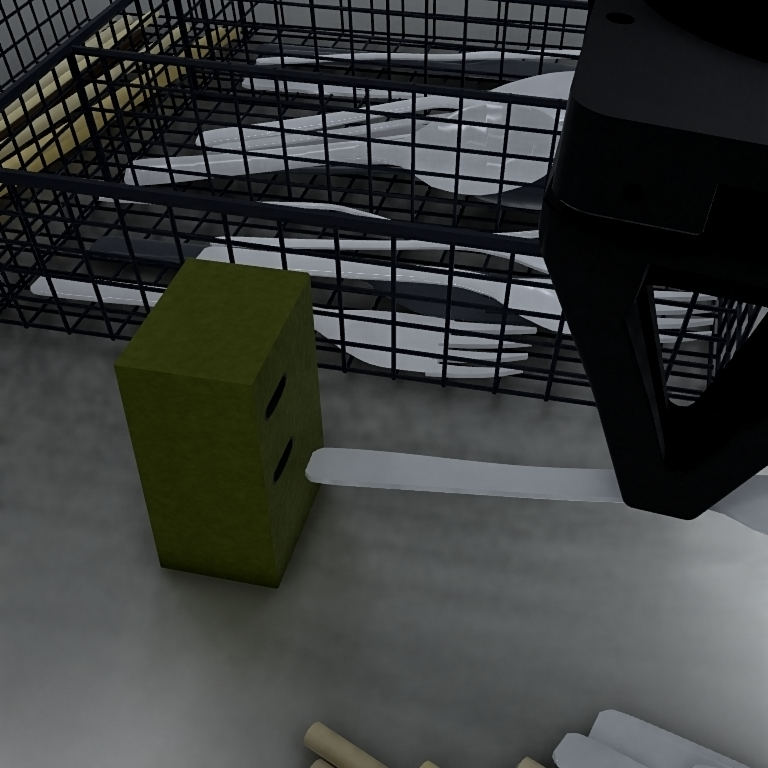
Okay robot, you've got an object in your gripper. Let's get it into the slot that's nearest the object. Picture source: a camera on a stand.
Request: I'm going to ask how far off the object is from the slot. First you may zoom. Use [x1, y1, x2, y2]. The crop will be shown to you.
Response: [190, 290, 490, 590]
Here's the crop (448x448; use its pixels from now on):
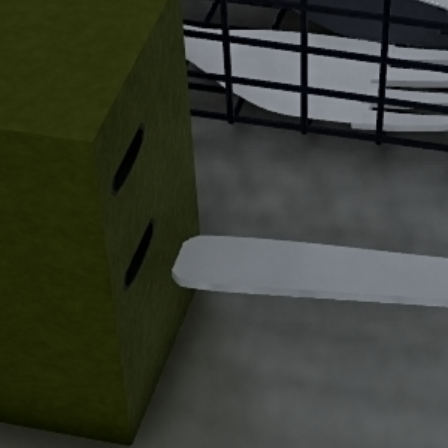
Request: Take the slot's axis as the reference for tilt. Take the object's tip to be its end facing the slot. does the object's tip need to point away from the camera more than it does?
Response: no
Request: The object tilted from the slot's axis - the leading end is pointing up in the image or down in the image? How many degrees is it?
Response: Down, 4 degrees
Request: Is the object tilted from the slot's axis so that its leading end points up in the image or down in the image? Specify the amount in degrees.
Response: Down, 4 degrees
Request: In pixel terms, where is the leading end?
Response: (178, 259)
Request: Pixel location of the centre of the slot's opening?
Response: (139, 255)
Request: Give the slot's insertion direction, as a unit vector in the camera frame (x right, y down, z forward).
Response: [-0.97, -0.14, 0.20]
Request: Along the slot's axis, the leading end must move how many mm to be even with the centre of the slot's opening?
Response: 6.0 mm
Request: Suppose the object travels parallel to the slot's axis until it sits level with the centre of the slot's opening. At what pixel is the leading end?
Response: (140, 253)
